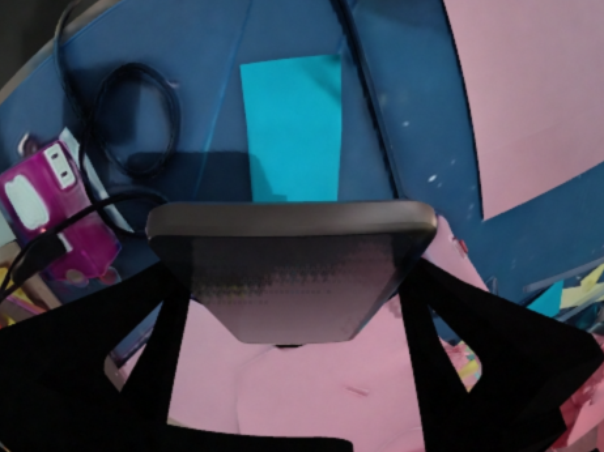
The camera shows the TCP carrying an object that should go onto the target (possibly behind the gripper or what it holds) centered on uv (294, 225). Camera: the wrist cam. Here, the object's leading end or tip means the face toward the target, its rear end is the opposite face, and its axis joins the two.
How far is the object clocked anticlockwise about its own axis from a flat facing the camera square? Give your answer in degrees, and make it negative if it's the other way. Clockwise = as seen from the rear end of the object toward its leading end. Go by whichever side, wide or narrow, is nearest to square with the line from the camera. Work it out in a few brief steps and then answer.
Across its leading end, its midline runs from (214, 298) to (375, 295)
Square to the camera, that would run from (214, 298) to (375, 295)
So it's rolled about 0°
Answer: 0

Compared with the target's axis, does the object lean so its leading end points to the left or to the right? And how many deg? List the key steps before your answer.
Leading end at (295, 299)
10 mm back along its center line: (295, 320)
If it were straight, that would be at (295, 315)
The difference has a component of 0.2 px to the right
At about 2.24 px/mm, that's 0.2 / 2.24 = 0.1 mm
Its rear end leans asin(0.1 / 10) = 1° that way, so its leading end points to the left
Answer: left, 1°

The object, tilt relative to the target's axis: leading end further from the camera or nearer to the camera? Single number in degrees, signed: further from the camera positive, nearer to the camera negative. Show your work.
Leading end at (295, 299)
10 mm back along its center line: (295, 320)
If it were straight, that would be at (295, 315)
The difference has a component of 6.6 px further from the camera
At about 1.42 px/mm, that's 6.6 / 1.42 = 4.6 mm
Its rear end leans asin(4.6 / 10) = 27° that way, so its leading end points nearer to the camera
Answer: -27
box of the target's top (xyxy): [240, 56, 343, 329]
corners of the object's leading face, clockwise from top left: (143, 198), (440, 191), (350, 330), (242, 332)
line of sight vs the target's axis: 33°
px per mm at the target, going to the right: 1.6
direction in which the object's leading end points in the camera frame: [-0.02, -0.77, 0.64]
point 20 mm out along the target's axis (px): (294, 243)
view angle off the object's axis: 73°
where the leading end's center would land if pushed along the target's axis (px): (294, 224)
